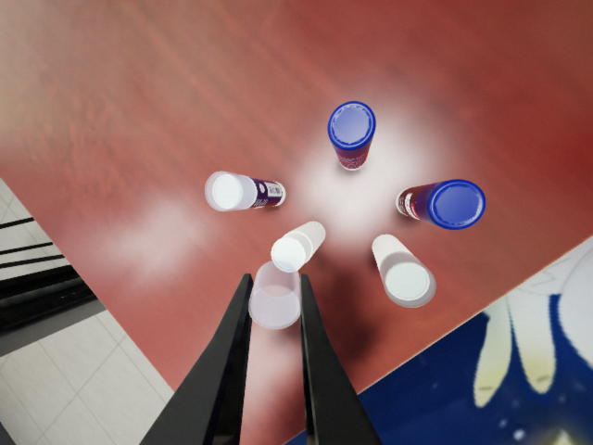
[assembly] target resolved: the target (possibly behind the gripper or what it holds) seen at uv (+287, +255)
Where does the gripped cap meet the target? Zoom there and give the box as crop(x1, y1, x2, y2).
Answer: crop(190, 220, 330, 360)
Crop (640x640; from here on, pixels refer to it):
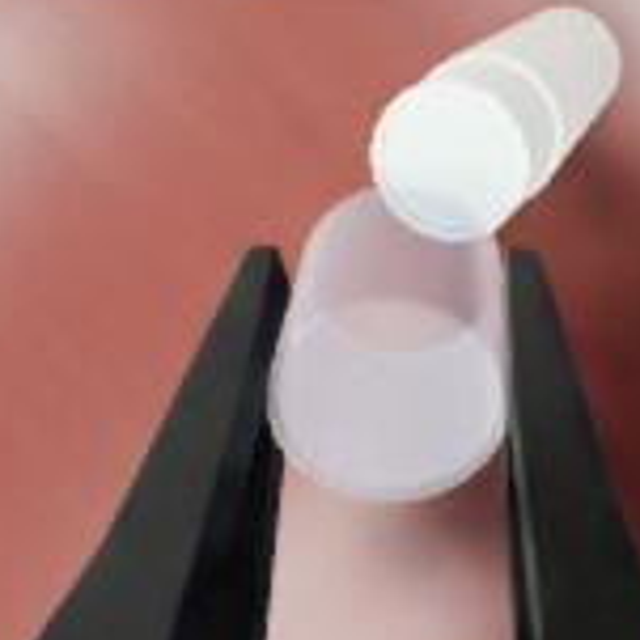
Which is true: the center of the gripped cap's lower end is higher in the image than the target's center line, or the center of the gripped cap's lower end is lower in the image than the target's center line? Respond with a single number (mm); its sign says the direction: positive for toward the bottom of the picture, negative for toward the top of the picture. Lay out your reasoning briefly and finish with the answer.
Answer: Leading end at [402, 274], target at [447, 161]
Gap along the axis ≈ 13.8 mm
Pushed straight on, it lands at [435, 238]
Its miss has a component of 78.0 px toward the bottom of the picture
Scale that way ≈ 7.1 px/mm
Offset = 78.0 / 7.1 = 11.0 mm
Final answer: 11.0
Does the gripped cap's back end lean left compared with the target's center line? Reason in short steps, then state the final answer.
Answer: Leading end at [402, 274]
20 mm back along its center line: [391, 376]
If it were straight, that would be at [339, 340]
The difference has a component of 48.4 px right
At about 8.88 px/mm, that's 48.4 / 8.88 = 5.5 mm
Its back end leans asin(5.5 / 20) = 16° that way, so its leading end points left
Final answer: no
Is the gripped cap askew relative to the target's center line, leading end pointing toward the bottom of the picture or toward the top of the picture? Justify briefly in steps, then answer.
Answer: Leading end at [402, 274]
20 mm back along its center line: [391, 376]
If it were straight, that would be at [339, 340]
The difference has a component of 35.2 px toward the bottom of the picture
At about 9.01 px/mm, that's 35.2 / 9.01 = 3.9 mm
Its back end leans asin(3.9 / 20) = 11° that way, so its leading end points toward the top of the picture
Final answer: up
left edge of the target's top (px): [370, 156]
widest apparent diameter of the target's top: 166 px
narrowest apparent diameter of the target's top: 153 px
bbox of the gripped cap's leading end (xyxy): [301, 183, 502, 359]
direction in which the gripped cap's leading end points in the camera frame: [-0.02, -0.30, 0.95]
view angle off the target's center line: 22°
